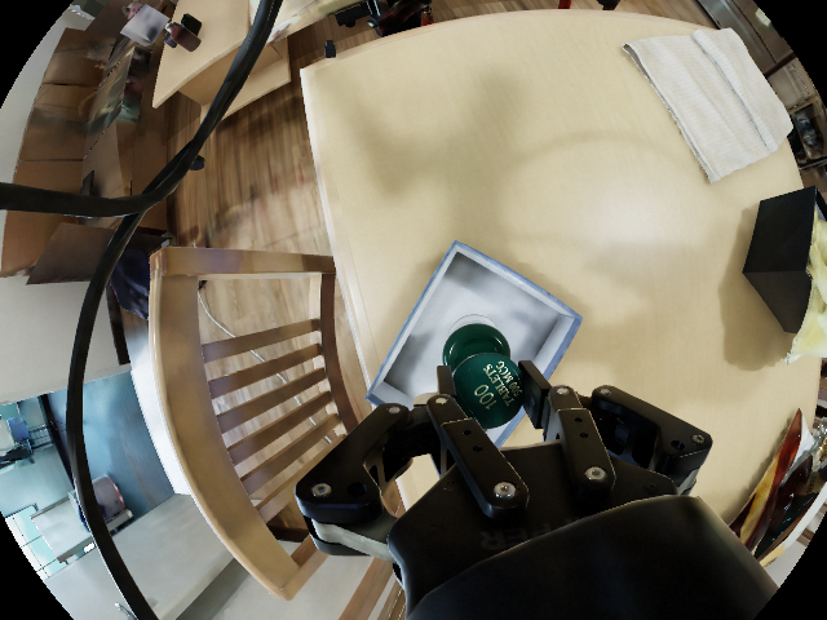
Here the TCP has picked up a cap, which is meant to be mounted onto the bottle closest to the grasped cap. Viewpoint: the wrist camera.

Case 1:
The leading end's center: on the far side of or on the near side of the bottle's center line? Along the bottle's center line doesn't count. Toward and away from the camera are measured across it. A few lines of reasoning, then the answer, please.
Leading end at [483, 388], bottle at [478, 366]
Gap along the axis ≈ 28.9 mm
Pushed straight on, it lands at [481, 374]
Its miss has a component of 8.7 px to the far side
Scale that way ≈ 1.48 px/mm
Offset = 8.7 / 1.48 = 5.9 mm
Answer: Far side
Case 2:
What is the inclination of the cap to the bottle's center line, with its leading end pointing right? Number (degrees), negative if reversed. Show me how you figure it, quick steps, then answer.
Leading end at [483, 388]
10 mm back along its center line: [486, 390]
If it were straight, that would be at [484, 394]
The difference has a component of 2.8 px right
At about 1.88 px/mm, that's 2.8 / 1.88 = 1.5 mm
Its tail end leans asin(1.5 / 10) = 9° that way, so its leading end points left
Answer: -9
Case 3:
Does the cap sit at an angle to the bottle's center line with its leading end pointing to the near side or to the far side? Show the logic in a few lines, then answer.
Leading end at [483, 388]
10 mm back along its center line: [486, 390]
If it were straight, that would be at [484, 394]
The difference has a component of 3.6 px to the near side
At about 1.76 px/mm, that's 3.6 / 1.76 = 2.0 mm
Its tail end leans asin(2.0 / 10) = 12° that way, so its leading end points to the far side
Answer: Far side
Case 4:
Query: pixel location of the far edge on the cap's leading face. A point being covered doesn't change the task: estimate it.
[489, 422]
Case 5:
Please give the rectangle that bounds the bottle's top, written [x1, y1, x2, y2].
[454, 343, 501, 389]
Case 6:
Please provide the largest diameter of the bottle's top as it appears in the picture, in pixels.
48
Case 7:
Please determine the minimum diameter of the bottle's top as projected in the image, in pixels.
46
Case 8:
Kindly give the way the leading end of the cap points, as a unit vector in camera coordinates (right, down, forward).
[0.05, 0.16, 0.99]
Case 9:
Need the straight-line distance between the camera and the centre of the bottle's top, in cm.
20.7 cm
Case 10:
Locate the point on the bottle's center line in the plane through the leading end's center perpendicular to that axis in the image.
[480, 379]
